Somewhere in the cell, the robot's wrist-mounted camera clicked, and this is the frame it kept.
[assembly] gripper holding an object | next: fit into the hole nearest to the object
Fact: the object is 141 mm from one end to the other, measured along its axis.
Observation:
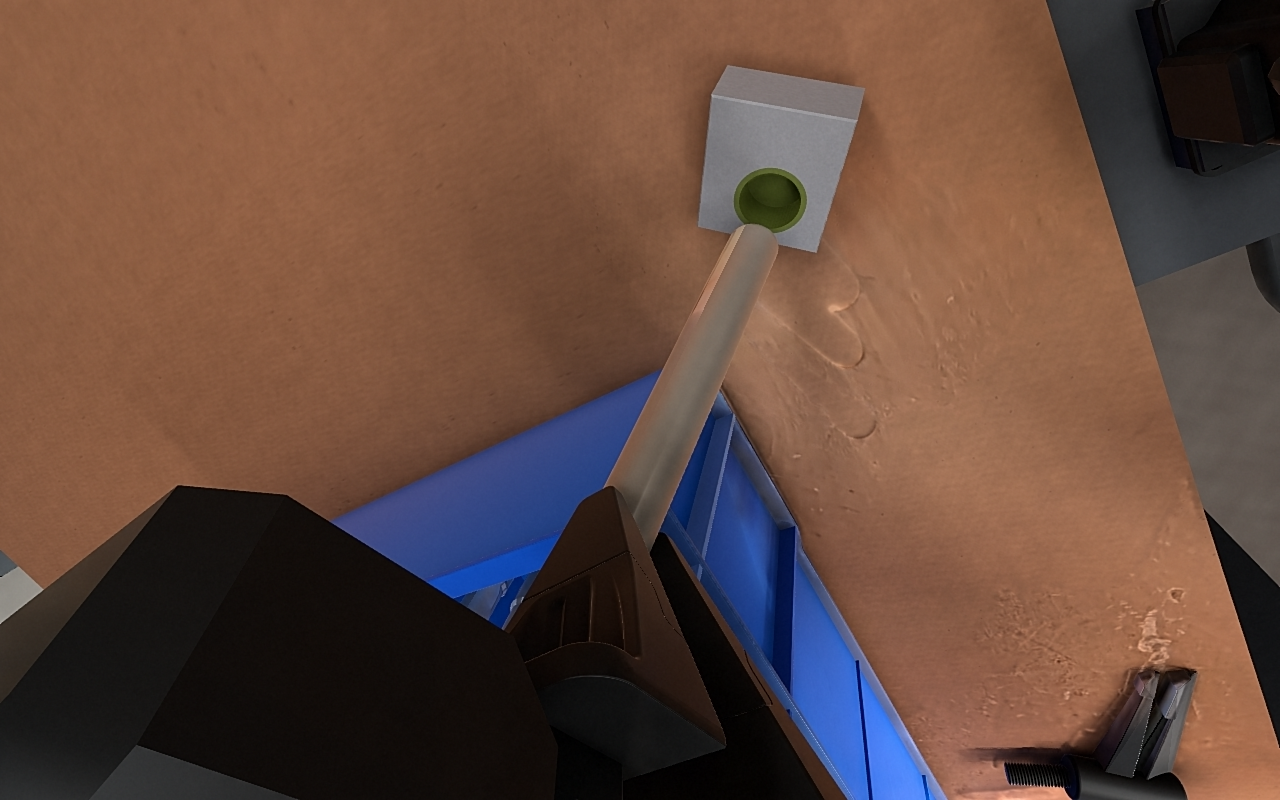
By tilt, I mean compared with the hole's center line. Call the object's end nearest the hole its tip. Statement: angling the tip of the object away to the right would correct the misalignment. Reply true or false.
false
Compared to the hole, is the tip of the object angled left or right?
Right.
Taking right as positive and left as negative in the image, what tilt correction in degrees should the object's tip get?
-4°
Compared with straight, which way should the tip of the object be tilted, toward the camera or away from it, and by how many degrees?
Away from the camera, 5°
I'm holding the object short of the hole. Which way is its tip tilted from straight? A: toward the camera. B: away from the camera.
A
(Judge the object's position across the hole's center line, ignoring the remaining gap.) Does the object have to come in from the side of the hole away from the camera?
Yes
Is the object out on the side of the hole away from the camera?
Yes
